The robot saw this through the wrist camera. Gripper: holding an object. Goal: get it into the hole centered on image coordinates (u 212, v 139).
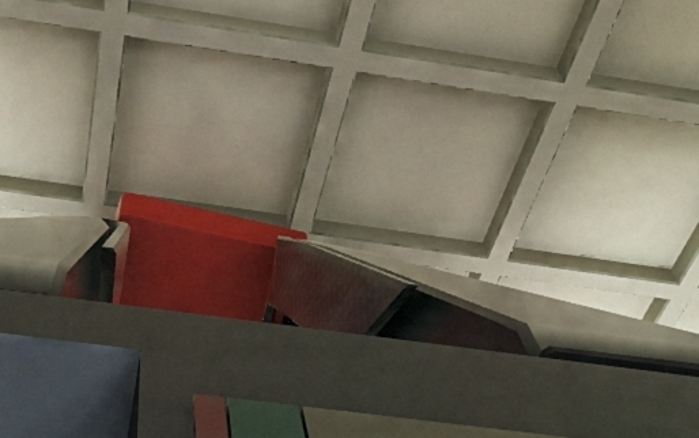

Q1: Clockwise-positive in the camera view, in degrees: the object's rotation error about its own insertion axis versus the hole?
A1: 6°

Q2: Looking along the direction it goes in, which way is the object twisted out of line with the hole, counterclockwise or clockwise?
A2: It's twisted 6° clockwise out of line.

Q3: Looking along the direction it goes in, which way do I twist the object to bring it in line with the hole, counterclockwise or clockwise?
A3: Twist it 6° counterclockwise.

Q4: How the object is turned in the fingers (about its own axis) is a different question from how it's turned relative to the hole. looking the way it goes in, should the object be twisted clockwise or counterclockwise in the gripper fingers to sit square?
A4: counterclockwise

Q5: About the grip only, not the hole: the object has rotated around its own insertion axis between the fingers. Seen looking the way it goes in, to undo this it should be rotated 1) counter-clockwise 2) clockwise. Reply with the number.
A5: 1

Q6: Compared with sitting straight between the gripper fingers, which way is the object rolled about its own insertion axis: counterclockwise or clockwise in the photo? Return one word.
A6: clockwise

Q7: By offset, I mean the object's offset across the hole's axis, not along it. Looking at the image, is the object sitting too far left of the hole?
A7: Yes

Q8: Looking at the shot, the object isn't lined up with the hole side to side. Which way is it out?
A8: Left

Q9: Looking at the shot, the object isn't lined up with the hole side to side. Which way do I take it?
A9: Right

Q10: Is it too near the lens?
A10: No

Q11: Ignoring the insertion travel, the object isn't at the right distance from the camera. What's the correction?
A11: Bring it closer to the camera.

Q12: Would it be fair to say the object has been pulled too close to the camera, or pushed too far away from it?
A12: pushed
